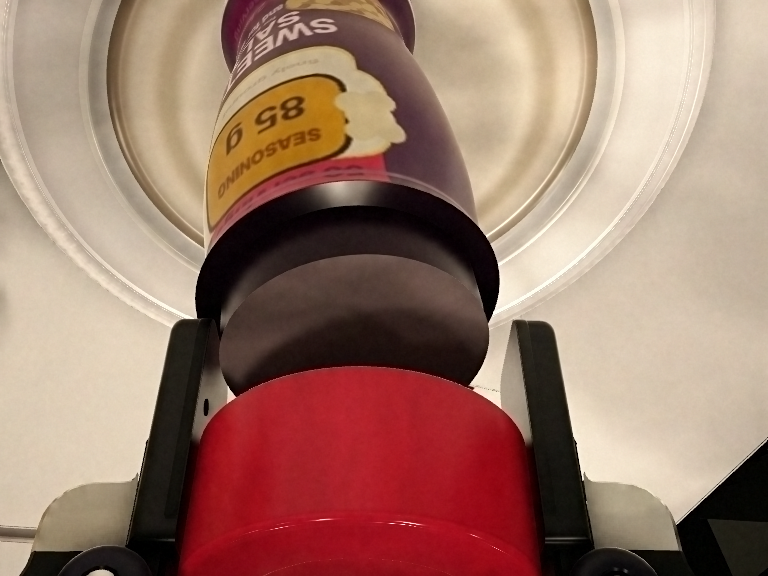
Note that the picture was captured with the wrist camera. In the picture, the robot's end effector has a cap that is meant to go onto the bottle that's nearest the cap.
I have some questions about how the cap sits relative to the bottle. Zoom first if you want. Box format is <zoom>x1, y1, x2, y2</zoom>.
<zoom>160, 116, 620, 576</zoom>
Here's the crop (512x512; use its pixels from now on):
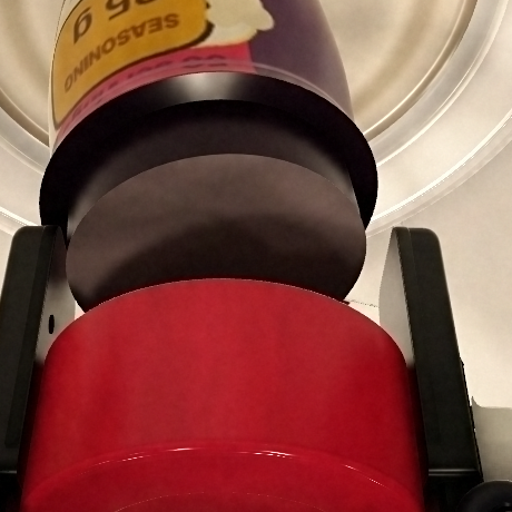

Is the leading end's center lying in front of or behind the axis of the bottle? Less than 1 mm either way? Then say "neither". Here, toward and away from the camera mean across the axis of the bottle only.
Behind

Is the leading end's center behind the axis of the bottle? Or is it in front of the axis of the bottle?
Behind

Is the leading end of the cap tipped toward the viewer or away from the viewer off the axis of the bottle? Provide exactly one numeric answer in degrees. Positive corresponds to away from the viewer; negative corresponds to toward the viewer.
-3

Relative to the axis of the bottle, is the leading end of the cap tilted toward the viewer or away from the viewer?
Toward
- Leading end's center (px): (226, 386)
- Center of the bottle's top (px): (218, 266)
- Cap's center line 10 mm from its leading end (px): (224, 454)
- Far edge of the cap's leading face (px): (236, 468)
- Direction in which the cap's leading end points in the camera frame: [0.00, -0.73, 0.68]
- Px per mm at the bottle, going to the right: 7.1

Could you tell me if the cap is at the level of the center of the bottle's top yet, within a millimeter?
No
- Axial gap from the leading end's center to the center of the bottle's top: 13 mm
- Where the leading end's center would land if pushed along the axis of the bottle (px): (218, 313)
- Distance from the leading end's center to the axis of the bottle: 10 mm
